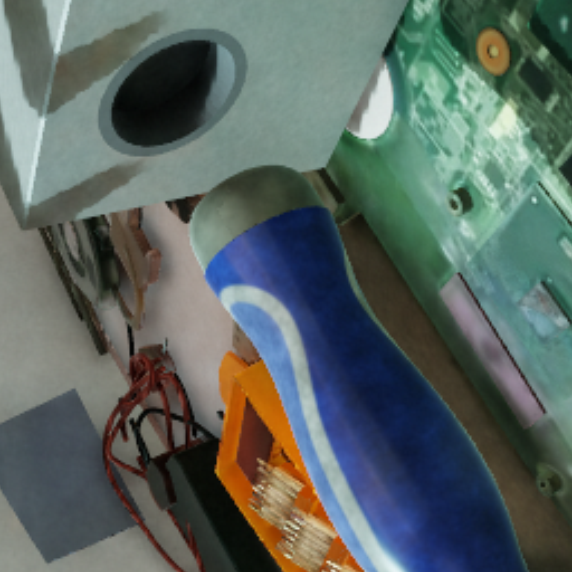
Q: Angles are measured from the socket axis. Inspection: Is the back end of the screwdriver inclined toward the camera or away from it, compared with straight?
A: The back end is inclined 7° away from the camera.

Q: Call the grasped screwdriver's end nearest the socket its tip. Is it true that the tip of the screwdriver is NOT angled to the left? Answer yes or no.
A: yes

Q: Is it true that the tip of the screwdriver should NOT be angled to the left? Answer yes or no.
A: no
